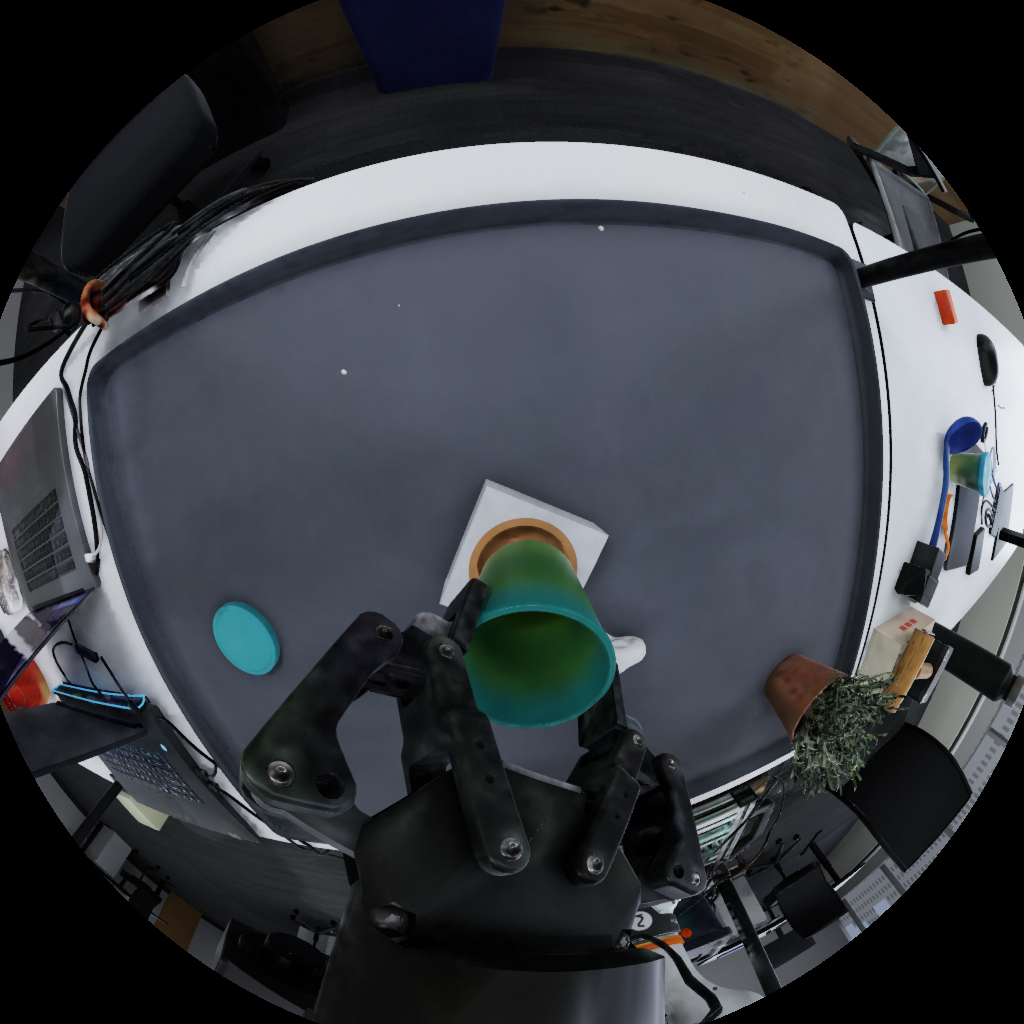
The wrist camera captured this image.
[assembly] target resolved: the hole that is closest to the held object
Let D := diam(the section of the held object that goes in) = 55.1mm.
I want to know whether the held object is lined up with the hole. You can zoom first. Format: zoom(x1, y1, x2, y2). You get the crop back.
zoom(400, 460, 630, 690)
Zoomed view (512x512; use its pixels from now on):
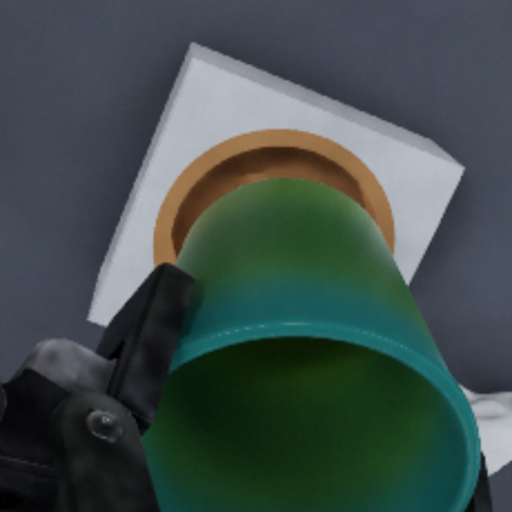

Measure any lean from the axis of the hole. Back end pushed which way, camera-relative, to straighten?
Toward the camera.

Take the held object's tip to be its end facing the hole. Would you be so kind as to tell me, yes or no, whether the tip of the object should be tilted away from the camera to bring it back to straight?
Yes

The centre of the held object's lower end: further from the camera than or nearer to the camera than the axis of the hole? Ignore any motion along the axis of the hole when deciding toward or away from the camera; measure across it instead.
nearer

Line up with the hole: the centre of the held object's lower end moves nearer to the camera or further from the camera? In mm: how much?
5 mm further
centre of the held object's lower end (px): (284, 270)
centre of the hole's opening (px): (275, 248)
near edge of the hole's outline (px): (246, 150)
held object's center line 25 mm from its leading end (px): (285, 323)
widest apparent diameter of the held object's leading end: 205 px
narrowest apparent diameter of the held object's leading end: 178 px
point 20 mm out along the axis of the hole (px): (283, 275)
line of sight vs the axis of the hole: 22°
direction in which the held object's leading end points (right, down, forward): [0.02, -0.31, 0.95]
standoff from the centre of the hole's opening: 28 mm
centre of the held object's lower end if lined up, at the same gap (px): (287, 287)
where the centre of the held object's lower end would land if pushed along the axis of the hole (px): (273, 232)
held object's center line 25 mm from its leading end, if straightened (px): (297, 312)
